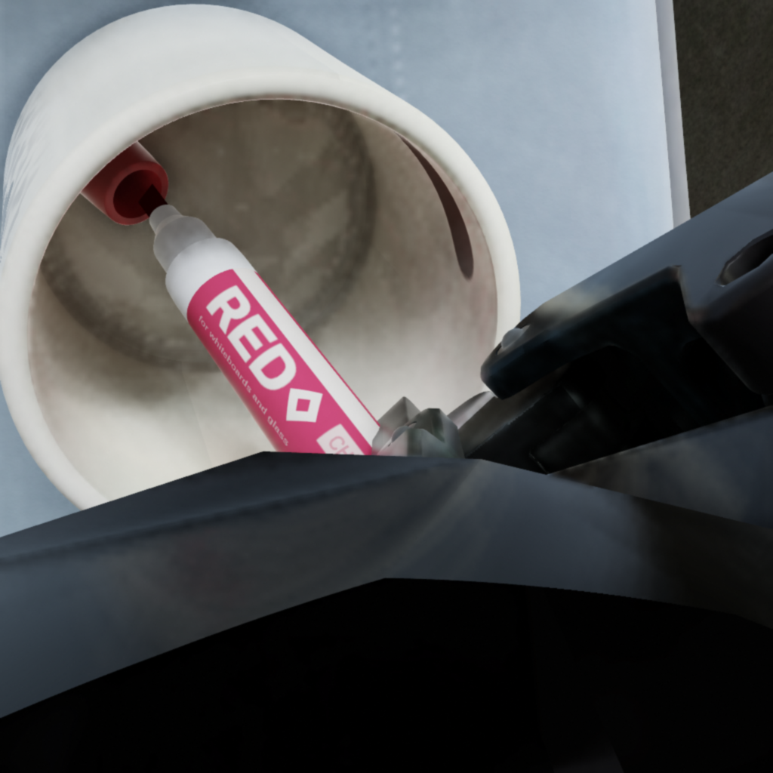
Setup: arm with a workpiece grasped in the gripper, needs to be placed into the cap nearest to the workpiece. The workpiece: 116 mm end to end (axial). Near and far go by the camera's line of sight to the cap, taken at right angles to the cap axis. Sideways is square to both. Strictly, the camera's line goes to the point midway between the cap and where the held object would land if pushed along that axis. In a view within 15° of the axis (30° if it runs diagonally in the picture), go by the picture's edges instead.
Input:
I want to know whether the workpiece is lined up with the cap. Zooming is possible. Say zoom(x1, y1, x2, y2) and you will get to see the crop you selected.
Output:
zoom(10, 50, 250, 290)
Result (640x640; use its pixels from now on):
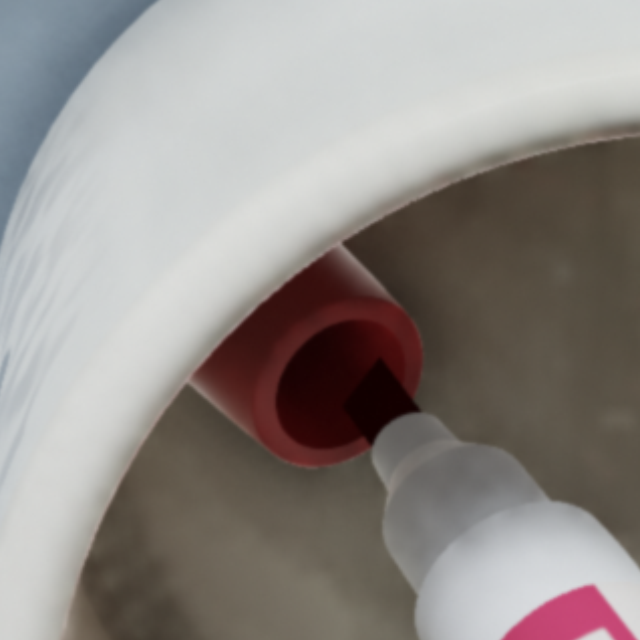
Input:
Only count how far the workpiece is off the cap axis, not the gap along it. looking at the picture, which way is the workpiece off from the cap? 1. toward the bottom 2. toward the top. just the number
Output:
2
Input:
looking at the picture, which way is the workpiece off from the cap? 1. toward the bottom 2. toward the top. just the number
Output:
2
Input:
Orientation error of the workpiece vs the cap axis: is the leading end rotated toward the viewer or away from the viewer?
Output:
away
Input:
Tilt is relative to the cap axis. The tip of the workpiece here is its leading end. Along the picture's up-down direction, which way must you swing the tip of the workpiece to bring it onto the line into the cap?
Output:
Downward
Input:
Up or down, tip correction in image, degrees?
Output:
Down 8°
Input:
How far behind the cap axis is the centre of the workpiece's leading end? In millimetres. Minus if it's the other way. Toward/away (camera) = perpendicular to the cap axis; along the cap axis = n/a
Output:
-11.1
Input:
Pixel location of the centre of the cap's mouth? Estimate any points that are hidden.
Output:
[341, 385]
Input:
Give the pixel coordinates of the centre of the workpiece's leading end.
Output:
[371, 383]
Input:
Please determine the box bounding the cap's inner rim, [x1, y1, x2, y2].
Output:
[276, 319, 405, 449]
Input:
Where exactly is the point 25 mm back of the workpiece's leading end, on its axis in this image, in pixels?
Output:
[522, 585]
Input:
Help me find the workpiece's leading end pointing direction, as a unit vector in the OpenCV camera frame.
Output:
[-0.56, -0.68, 0.47]
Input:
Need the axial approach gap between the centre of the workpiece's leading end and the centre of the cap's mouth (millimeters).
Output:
13.3 mm
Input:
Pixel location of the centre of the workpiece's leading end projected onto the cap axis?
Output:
[430, 468]
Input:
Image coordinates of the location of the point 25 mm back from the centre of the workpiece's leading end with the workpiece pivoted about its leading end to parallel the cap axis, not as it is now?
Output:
[560, 559]
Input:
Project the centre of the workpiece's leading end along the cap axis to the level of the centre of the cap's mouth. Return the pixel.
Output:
[280, 298]
